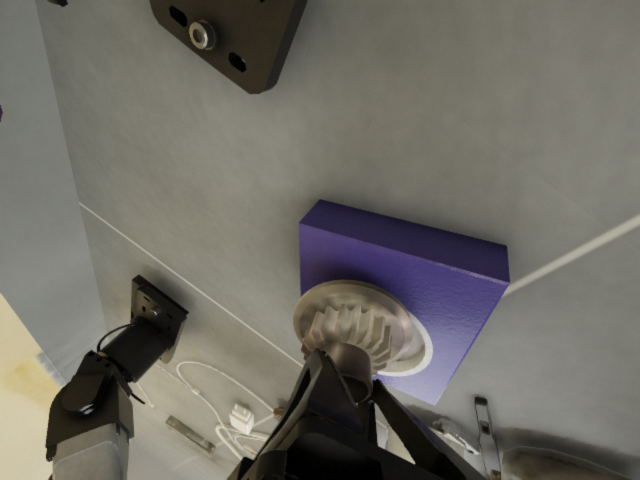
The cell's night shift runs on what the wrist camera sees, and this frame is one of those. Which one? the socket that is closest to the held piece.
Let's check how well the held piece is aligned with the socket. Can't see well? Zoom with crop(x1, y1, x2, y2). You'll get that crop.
crop(210, 170, 450, 410)
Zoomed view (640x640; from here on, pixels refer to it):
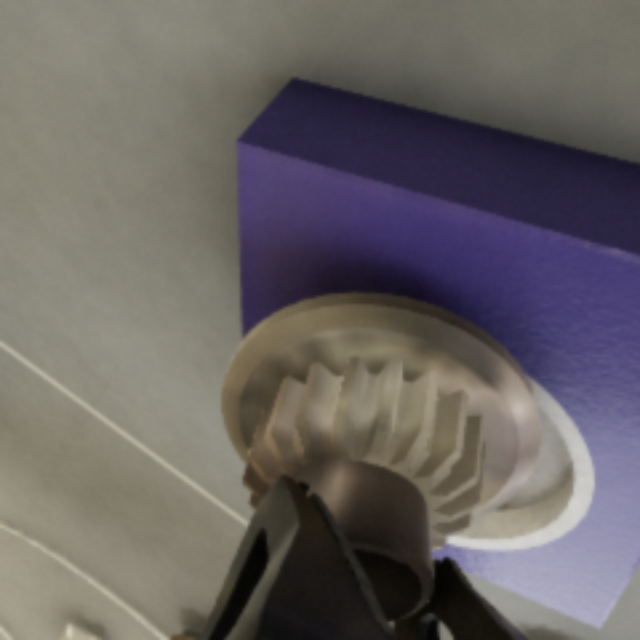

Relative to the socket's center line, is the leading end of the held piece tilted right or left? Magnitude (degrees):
12.5° left

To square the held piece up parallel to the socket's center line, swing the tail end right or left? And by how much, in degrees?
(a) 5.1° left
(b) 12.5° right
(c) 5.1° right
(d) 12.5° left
d

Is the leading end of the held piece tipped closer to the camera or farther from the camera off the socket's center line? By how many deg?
6.4° farther

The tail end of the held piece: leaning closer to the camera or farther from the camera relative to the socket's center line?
Closer

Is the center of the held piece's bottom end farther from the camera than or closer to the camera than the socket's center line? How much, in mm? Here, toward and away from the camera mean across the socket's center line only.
23.3 mm closer

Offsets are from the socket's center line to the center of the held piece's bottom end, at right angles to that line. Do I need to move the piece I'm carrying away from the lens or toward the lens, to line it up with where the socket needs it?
I need to move it away from the lens.

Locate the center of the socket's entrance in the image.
[424, 444]

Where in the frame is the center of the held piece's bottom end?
[376, 412]

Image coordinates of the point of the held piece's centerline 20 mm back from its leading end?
[368, 479]

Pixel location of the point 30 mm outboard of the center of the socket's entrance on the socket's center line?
[390, 539]

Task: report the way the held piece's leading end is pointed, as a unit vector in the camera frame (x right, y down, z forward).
[0.19, -0.54, 0.82]

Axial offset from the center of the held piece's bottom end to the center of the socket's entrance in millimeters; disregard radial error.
13.2 mm

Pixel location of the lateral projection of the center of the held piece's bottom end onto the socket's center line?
[410, 484]

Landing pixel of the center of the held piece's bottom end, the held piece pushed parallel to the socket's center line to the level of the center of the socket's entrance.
[393, 373]

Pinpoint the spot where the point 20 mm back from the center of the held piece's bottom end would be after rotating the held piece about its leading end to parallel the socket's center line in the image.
[348, 477]

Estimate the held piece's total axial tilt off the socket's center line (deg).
14.0
